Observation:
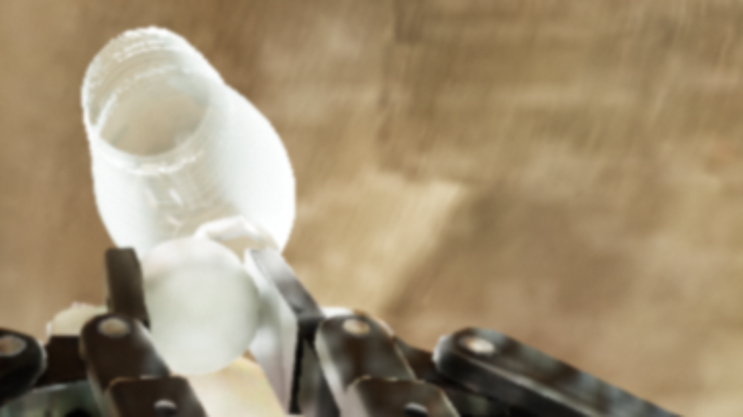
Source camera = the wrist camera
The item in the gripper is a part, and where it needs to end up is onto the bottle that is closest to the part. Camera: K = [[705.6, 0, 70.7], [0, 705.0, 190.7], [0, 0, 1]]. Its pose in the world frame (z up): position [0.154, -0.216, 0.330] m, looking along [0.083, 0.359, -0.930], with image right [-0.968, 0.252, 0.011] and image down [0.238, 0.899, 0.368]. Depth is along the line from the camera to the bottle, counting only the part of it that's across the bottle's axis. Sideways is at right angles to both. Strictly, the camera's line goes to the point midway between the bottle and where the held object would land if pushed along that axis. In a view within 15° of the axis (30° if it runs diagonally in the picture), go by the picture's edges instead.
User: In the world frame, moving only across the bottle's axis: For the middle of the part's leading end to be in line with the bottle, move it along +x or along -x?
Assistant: -x
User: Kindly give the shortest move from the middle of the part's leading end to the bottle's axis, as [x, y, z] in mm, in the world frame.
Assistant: [-13.1, 2.0, 0.0]
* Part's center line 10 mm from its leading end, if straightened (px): (194, 318)
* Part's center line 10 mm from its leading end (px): (195, 313)
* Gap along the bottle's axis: 7.7 mm
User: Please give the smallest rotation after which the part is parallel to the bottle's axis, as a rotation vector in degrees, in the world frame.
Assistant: [-6, 2, 0]
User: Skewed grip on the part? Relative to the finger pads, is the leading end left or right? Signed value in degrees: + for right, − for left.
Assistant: 0
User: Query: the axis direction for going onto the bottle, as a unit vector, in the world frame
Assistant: [0.00, 0.00, -1.00]
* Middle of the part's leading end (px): (187, 295)
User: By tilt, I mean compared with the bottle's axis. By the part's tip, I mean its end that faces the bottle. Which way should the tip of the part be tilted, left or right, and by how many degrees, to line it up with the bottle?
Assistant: Right, 3 degrees
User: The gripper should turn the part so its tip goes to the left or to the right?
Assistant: So the tip goes to the right.
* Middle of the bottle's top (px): (235, 274)
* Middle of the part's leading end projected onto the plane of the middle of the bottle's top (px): (182, 279)
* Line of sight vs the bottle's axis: 31 deg
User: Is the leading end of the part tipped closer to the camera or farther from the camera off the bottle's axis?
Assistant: Farther
